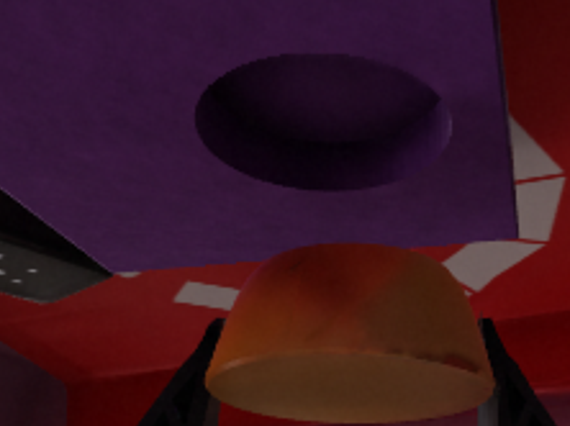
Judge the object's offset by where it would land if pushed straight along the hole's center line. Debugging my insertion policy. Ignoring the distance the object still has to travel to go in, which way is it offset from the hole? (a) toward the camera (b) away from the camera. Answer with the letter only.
b

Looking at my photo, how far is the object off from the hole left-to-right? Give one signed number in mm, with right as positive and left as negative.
+4.8 mm
